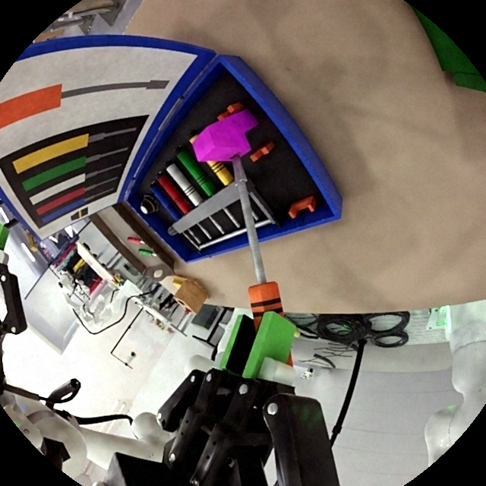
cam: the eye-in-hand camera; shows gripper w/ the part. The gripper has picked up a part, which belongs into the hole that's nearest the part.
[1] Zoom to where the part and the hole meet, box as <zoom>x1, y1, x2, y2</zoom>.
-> <zoom>200, 100, 300, 200</zoom>
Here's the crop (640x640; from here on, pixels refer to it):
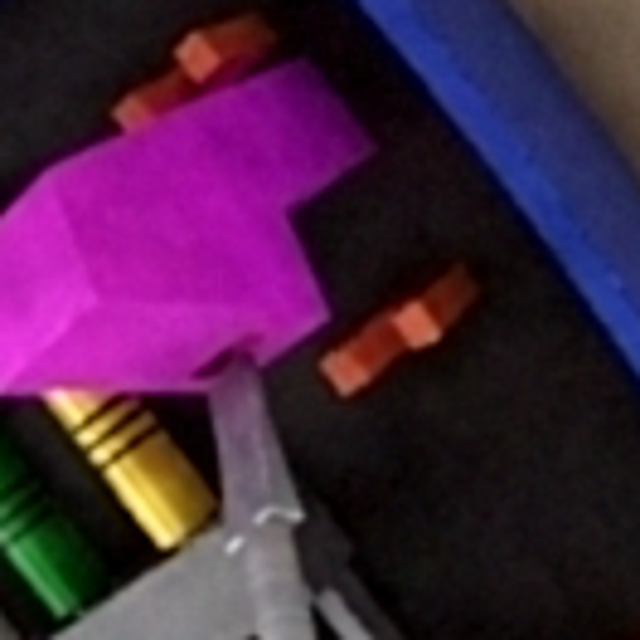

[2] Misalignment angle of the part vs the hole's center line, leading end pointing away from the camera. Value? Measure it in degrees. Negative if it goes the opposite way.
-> 20

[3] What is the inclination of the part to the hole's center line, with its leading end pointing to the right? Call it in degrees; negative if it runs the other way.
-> 7
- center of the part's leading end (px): [229, 369]
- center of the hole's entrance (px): [227, 356]
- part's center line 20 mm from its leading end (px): [256, 494]
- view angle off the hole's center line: 69°
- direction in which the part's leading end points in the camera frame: [-0.18, -0.94, 0.28]
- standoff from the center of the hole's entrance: 1.6 mm
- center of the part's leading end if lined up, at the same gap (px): [232, 368]
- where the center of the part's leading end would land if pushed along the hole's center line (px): [225, 357]
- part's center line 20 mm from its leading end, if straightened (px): [284, 510]
